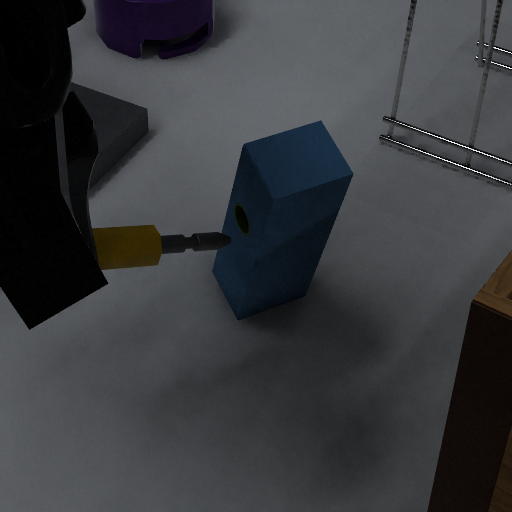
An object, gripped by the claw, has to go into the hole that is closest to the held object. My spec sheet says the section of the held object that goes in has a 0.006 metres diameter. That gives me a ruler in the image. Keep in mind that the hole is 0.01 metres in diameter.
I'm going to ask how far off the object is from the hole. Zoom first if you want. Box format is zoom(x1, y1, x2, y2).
zoom(140, 160, 290, 310)
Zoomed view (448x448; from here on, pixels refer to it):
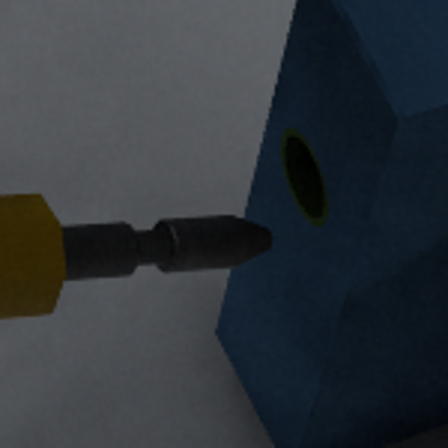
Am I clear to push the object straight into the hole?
Not yet. Tilt the object's rear end 12° down in the image and 13° away from the camera, pivoting on its leading end. Move the object 5.3 mm up in the image and 6.2 mm away from the camera. Then guide it straight in.
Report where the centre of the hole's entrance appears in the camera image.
(304, 177)
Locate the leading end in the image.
(268, 238)
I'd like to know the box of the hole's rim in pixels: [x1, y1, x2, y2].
[284, 135, 324, 218]
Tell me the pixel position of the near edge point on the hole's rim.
(318, 172)
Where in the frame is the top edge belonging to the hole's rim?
(290, 135)
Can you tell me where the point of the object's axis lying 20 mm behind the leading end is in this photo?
(113, 250)
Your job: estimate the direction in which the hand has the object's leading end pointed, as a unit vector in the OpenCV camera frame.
[0.83, -0.07, 0.55]
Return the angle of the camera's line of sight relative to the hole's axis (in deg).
70°
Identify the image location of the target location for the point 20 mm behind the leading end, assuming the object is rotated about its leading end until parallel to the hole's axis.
(106, 293)
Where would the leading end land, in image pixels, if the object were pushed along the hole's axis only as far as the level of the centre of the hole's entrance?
(337, 215)
